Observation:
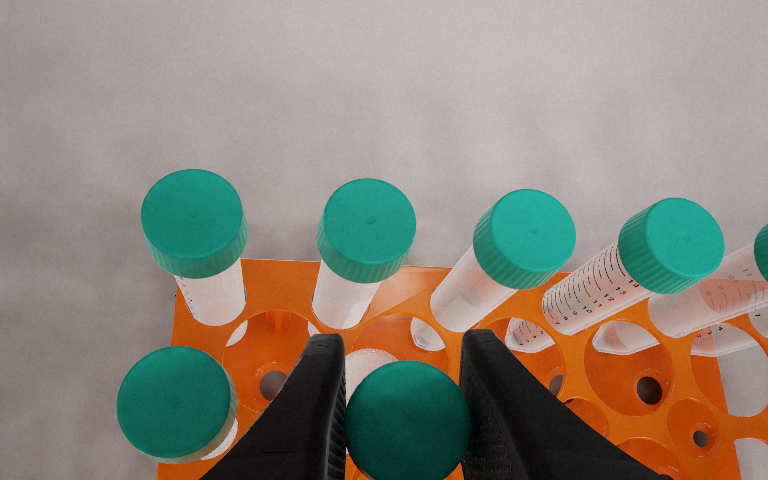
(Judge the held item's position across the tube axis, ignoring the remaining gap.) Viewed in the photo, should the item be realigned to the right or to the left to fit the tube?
Left
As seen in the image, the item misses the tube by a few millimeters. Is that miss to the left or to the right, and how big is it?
To the right, 5 mm
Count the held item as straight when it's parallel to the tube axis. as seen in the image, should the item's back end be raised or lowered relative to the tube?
it should be raised.
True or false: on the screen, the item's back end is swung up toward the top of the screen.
False
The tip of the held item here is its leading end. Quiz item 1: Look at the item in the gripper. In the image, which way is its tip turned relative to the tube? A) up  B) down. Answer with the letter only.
A
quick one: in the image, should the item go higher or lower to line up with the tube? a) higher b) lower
a
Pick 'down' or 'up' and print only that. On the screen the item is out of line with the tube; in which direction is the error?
down
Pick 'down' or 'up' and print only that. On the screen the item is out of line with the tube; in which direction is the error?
down
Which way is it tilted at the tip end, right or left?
right
